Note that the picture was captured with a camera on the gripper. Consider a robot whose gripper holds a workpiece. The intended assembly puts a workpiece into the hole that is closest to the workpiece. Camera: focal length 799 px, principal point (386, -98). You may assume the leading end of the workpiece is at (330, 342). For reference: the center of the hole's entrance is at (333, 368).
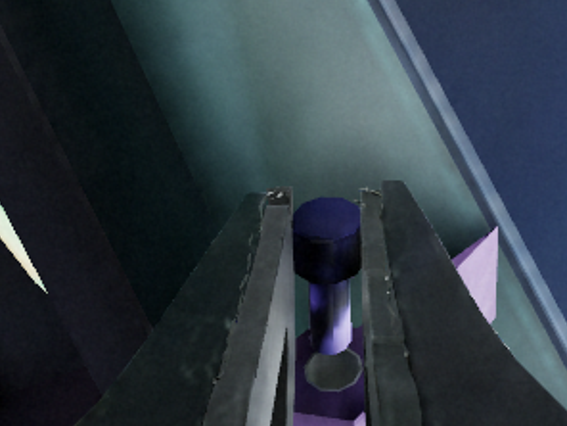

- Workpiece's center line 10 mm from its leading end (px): (328, 269)
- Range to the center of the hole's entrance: 11.0 cm
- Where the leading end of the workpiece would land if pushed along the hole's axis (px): (330, 356)
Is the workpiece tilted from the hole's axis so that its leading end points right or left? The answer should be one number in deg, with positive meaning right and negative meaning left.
0.4
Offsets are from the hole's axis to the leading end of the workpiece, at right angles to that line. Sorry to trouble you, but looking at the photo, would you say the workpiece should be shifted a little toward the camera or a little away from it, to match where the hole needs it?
toward
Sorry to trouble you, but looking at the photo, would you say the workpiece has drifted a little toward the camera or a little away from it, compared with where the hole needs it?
away
